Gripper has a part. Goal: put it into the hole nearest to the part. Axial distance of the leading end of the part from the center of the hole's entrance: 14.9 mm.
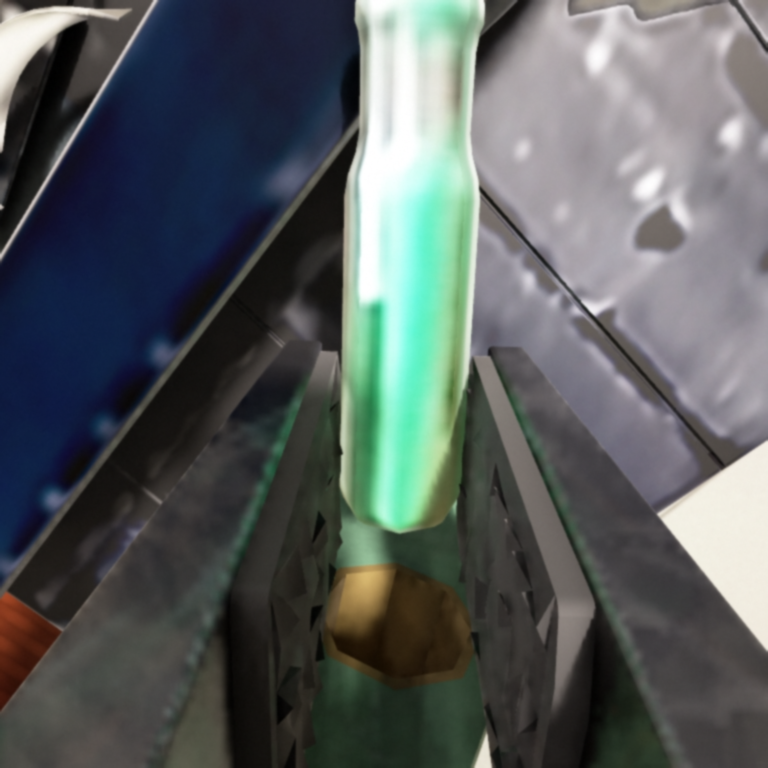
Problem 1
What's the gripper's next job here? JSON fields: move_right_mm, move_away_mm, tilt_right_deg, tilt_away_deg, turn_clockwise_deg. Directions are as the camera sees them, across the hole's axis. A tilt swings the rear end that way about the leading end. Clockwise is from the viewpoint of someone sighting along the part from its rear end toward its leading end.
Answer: {"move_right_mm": 2.8, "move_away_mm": -1.5, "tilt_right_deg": 9, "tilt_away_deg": 0, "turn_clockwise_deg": 0}
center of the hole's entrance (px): [396, 618]
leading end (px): [399, 506]
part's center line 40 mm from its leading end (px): [414, 149]
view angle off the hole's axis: 49°
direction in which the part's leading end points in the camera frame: [-0.03, 0.93, 0.36]
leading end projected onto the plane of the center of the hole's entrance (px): [376, 604]
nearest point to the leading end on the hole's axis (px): [421, 519]
